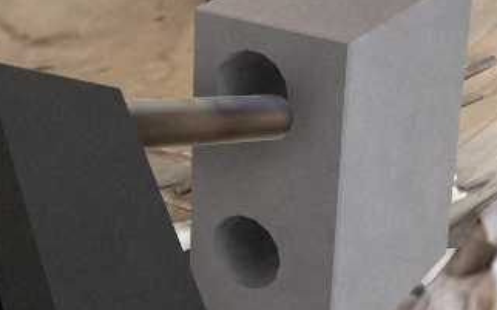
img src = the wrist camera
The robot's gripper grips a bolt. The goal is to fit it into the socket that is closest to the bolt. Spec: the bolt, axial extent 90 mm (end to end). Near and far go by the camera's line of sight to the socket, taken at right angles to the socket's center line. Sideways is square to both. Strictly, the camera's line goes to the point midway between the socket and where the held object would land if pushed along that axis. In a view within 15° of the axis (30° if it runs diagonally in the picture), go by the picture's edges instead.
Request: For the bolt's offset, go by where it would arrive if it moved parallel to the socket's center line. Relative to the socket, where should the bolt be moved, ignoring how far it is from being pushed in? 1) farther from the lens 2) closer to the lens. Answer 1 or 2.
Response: 1
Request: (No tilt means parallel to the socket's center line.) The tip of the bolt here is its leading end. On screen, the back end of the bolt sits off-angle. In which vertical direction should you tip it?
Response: Down
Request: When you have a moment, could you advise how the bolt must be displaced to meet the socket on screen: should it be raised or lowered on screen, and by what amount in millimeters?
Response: Raised, 4.8 mm
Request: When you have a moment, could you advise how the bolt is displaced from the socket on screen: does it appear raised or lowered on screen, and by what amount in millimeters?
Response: Lowered, 4.8 mm
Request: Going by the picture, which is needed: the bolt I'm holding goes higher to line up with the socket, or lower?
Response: higher
